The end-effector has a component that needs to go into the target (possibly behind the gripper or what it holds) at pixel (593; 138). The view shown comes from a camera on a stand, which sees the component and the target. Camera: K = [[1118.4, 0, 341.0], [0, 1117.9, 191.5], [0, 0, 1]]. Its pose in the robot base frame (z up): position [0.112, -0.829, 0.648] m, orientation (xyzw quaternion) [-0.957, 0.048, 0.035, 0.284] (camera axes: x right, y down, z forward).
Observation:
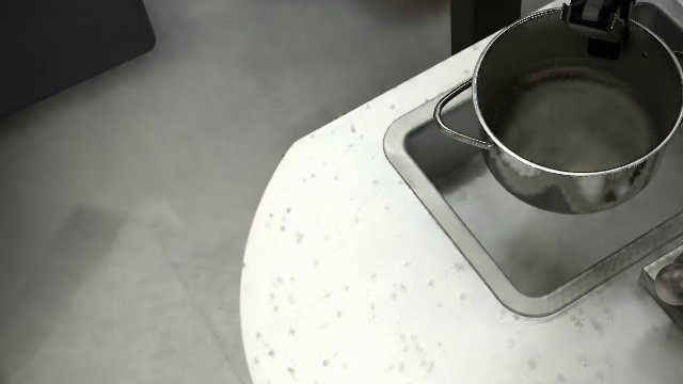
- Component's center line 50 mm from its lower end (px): [576, 97]

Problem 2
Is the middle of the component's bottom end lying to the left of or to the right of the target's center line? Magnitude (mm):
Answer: Left, 15 mm

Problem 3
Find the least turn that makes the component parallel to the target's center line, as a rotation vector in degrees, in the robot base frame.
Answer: [-1, 0, 0]

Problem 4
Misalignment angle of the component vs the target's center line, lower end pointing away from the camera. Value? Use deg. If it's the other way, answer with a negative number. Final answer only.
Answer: 1

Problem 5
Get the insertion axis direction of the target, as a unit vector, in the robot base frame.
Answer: [0.00, 0.00, -1.00]

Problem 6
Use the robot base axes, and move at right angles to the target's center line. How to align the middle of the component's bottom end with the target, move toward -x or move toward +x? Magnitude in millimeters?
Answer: +x, 23 mm

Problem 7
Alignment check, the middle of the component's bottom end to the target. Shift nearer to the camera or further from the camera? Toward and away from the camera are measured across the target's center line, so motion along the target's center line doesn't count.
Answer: Further
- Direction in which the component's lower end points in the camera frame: [0.10, 0.52, 0.85]
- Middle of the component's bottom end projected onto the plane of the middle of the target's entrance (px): [566, 170]
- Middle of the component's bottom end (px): [570, 142]

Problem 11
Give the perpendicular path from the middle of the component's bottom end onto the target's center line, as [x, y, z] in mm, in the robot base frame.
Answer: [23.3, 24.0, 0.0]
